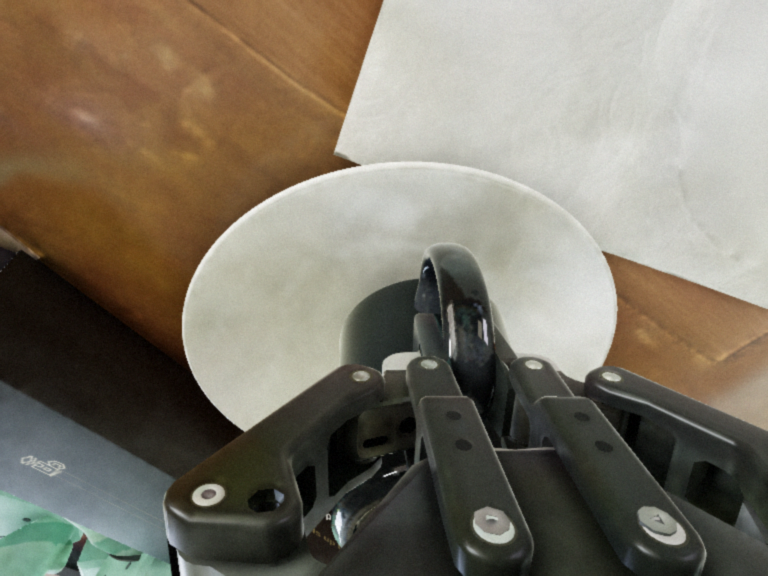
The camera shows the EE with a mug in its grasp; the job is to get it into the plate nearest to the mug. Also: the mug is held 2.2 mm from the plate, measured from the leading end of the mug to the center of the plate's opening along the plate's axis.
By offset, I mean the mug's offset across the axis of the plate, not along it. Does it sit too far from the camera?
No.
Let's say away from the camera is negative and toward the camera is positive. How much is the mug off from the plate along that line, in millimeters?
+15 mm
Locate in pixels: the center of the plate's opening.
(398, 360)
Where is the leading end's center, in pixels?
(422, 341)
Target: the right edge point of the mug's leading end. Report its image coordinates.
(504, 333)
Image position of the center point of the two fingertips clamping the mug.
(449, 339)
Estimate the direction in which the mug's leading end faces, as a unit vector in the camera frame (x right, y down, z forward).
[-0.03, -0.63, 0.78]
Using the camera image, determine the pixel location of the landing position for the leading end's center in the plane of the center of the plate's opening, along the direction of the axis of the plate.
(421, 338)
